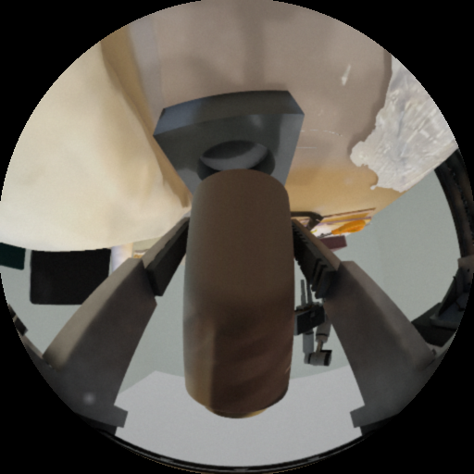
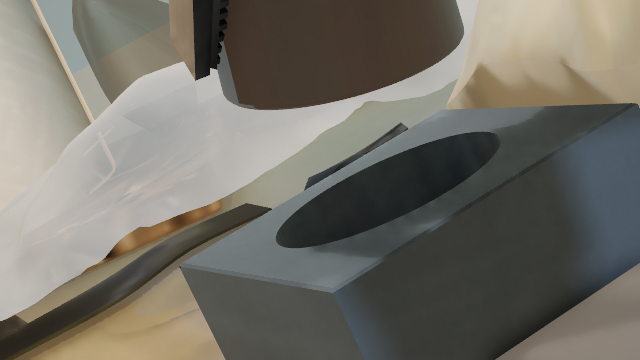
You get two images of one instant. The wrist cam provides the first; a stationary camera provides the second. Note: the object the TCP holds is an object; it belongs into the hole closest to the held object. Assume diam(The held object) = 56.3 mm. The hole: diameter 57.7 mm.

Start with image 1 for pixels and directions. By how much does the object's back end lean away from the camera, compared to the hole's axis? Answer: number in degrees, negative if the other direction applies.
-9.7

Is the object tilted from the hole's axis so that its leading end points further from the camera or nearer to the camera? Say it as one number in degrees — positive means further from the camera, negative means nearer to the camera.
9.7

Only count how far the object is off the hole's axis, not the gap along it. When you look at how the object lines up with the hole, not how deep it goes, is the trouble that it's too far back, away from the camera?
No

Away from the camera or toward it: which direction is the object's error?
Toward the camera.

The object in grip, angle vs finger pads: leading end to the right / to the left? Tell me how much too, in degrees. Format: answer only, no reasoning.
0.4° right

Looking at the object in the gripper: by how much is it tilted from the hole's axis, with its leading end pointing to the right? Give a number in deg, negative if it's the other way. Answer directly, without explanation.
5.9
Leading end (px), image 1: (240, 202)
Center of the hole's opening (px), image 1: (236, 169)
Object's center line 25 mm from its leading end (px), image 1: (240, 241)
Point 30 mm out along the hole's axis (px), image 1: (240, 205)
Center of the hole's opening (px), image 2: (387, 188)
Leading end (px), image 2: (344, 64)
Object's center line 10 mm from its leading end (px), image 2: (333, 23)
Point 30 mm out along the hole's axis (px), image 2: (334, 73)
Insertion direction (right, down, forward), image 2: [0.42, 0.88, 0.22]
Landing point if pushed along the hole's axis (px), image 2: (402, 190)
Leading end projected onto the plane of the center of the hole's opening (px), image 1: (235, 161)
